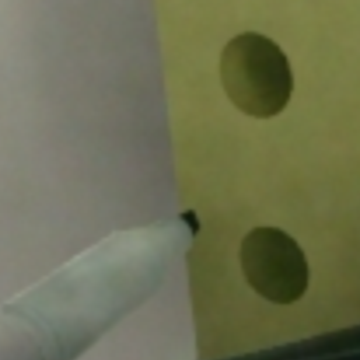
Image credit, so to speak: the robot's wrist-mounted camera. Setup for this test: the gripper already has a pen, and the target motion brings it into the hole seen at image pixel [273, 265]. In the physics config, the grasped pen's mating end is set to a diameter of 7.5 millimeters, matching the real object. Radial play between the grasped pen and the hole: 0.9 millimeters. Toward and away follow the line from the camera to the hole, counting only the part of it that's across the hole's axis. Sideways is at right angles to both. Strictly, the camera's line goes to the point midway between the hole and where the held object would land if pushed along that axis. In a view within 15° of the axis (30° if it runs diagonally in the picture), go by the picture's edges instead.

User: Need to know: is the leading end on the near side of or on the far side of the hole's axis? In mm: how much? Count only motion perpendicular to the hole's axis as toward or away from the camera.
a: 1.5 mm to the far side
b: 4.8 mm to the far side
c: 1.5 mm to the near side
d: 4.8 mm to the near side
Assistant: b

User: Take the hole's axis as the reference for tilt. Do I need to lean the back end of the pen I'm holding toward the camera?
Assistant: No.

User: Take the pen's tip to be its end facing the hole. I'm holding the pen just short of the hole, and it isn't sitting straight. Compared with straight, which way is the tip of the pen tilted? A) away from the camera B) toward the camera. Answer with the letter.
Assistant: A

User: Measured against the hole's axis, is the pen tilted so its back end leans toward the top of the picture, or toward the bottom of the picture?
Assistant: Down

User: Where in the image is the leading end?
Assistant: (194, 219)

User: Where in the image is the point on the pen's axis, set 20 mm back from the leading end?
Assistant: (90, 295)

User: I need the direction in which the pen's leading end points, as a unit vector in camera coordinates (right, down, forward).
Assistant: [0.52, -0.37, 0.77]

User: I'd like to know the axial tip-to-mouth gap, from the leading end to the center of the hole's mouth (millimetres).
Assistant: 2.0

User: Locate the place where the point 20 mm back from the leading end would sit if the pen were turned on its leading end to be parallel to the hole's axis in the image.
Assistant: (76, 286)

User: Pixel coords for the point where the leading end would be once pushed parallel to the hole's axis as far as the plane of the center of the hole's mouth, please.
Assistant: (205, 214)

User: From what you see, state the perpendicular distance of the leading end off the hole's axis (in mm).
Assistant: 10.1
